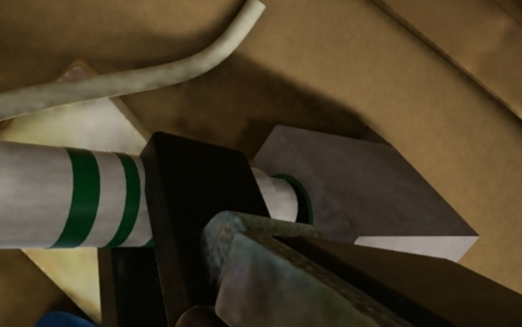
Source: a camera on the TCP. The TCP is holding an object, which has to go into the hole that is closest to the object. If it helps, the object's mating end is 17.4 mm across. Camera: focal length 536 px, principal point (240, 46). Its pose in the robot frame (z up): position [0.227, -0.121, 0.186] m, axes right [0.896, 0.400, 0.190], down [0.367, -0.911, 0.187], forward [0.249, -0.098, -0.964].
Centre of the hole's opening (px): (280, 218)
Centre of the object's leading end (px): (277, 206)
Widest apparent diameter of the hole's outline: 81 px
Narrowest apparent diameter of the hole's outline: 55 px
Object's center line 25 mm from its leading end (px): (195, 202)
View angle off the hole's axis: 44 degrees
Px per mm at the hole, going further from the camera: 2.9
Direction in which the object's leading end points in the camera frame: [0.75, 0.22, 0.63]
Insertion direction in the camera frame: [0.75, 0.22, 0.63]
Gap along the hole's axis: 2 mm
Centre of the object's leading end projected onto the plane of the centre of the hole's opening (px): (284, 207)
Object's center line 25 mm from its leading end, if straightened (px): (195, 202)
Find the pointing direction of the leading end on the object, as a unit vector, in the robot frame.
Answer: [0.91, 0.04, -0.42]
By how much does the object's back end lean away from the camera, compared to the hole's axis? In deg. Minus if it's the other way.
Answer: 0
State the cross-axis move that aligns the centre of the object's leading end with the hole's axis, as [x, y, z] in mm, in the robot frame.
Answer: [0.1, -3.2, 0.0]
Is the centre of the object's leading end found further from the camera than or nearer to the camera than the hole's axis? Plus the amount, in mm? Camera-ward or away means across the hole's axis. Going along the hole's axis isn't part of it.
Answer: Nearer, 2 mm
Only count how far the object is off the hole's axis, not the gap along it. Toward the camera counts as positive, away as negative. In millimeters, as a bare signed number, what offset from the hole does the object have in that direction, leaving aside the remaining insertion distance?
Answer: 2
